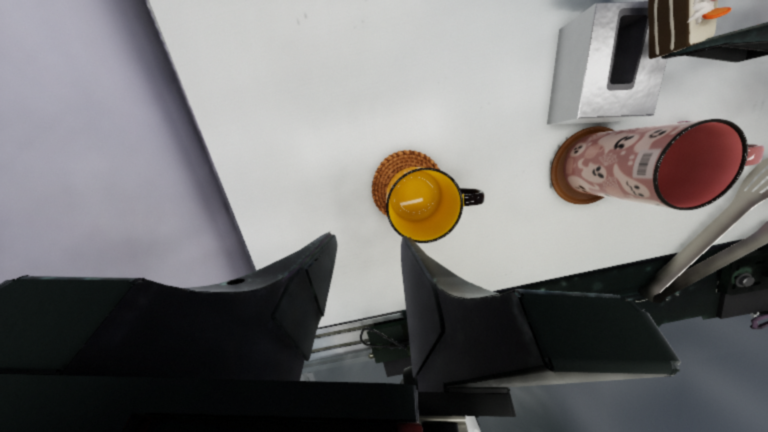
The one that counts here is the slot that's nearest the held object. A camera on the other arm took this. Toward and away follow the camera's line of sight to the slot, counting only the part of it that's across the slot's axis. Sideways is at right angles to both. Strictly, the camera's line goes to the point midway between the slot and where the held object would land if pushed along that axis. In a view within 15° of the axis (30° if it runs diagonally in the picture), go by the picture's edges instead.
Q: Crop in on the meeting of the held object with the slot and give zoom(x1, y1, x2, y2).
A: zoom(560, 0, 720, 160)
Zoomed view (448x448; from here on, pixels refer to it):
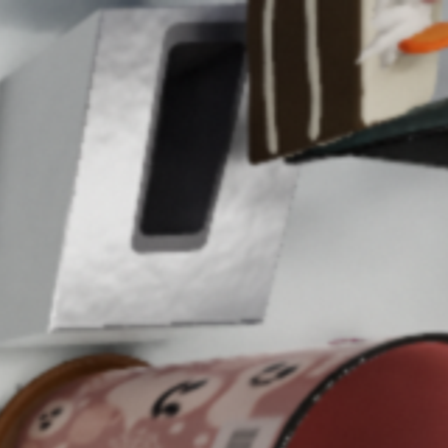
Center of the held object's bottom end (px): (278, 61)
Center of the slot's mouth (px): (189, 141)
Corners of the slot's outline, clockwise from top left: (170, 43), (247, 40), (206, 233), (134, 236)
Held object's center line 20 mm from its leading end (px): (346, 29)
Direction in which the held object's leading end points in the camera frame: [0.03, -0.27, 0.96]
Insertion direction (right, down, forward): [-0.02, -0.25, 0.97]
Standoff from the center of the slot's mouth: 24.7 mm
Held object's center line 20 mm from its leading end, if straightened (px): (349, 27)
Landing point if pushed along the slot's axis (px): (206, 97)

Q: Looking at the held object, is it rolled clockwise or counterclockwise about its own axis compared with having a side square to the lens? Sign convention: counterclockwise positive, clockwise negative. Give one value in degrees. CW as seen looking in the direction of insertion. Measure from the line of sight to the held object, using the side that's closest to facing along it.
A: -8

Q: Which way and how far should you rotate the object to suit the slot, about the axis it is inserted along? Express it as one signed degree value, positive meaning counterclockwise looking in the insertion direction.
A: -14°

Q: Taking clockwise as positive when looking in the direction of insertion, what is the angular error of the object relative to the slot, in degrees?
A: -14°

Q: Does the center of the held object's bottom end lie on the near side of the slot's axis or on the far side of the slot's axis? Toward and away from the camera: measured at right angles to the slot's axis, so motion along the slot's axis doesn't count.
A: Far side

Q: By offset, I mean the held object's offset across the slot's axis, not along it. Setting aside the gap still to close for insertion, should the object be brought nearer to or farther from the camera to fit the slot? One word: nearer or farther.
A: nearer

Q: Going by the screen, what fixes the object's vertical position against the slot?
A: Bring it lower

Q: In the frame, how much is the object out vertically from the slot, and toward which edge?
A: 13.2 mm, toward the top edge

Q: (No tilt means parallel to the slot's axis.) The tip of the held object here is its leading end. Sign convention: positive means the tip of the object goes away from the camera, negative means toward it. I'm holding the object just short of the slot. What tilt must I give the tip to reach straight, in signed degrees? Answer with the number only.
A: -3

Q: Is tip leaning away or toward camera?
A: away
